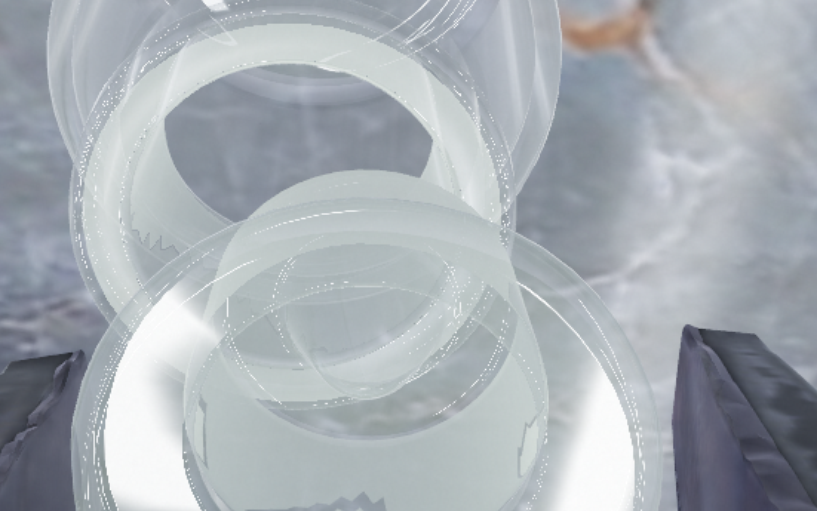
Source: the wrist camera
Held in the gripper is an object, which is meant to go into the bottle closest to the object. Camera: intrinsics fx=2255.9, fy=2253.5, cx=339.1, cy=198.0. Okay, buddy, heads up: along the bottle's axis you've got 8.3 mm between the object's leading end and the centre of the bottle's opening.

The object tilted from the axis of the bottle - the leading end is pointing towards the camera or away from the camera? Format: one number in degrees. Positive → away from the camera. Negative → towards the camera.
-0.4
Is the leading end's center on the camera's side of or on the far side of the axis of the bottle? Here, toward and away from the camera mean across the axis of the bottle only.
far side
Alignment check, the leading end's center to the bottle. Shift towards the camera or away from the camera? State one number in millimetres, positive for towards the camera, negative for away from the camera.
3.1
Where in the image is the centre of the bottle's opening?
(292, 218)
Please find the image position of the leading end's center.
(365, 309)
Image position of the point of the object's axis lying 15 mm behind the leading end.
(365, 414)
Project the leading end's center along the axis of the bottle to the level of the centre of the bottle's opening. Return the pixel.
(365, 258)
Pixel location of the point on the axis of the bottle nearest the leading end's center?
(288, 268)
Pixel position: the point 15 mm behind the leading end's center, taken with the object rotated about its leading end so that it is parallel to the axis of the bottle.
(364, 413)
